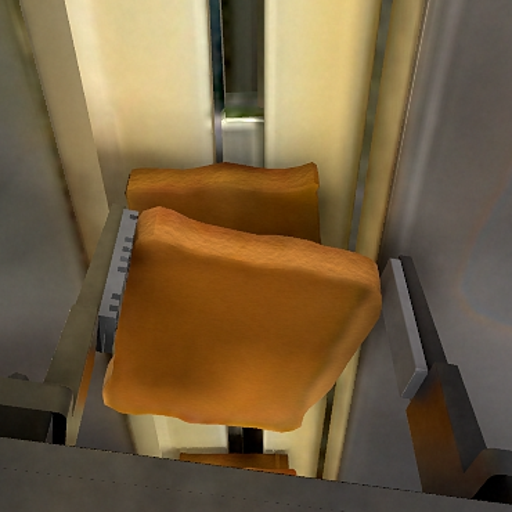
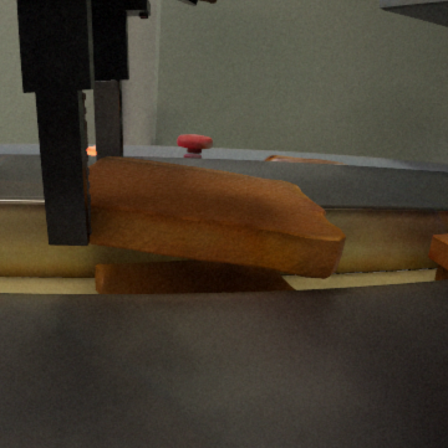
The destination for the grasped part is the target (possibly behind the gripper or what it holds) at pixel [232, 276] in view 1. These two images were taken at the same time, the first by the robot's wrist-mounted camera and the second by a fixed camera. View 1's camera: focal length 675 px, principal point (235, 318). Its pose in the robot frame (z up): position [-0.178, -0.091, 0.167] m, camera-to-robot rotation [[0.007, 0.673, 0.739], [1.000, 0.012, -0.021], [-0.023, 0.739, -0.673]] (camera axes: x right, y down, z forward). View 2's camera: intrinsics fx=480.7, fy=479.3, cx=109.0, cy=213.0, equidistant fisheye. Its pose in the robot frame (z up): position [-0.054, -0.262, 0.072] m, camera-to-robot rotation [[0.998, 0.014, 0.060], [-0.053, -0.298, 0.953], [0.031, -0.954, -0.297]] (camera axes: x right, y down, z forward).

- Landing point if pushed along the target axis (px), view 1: (233, 266)
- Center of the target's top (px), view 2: (203, 291)
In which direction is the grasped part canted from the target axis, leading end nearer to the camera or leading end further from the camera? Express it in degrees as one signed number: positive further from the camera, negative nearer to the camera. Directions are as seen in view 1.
-3
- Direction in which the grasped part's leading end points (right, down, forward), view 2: [-0.09, 0.94, 0.32]
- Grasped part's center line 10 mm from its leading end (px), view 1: (229, 349)
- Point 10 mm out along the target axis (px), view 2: (206, 268)
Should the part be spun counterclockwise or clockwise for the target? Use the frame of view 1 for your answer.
Counterclockwise
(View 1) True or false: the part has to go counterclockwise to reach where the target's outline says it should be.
True.
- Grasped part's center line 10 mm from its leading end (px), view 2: (202, 197)
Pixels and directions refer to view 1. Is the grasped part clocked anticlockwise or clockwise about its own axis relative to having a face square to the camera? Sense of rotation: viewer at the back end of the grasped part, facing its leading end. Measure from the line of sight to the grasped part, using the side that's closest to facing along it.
Clockwise
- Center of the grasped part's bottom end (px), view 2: (198, 223)
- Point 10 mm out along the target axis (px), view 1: (232, 296)
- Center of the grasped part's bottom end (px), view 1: (231, 325)
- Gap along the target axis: 28.3 mm
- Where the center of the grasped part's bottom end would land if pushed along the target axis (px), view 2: (191, 291)
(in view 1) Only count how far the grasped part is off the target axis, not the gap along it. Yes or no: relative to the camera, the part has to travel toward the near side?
No
